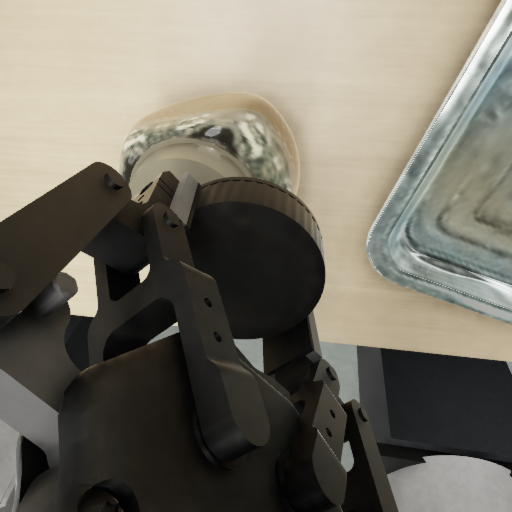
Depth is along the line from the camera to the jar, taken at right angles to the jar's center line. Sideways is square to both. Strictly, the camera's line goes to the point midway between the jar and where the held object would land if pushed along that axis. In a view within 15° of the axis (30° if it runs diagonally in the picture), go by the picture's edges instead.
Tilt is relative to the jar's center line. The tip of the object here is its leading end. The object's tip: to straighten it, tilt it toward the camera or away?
Toward, by 2°.
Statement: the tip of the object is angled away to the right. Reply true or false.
false
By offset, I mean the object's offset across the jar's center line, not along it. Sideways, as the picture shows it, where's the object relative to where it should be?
Too far right
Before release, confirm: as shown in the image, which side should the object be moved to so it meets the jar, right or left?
Left
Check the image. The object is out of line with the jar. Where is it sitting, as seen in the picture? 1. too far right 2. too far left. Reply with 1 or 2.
1
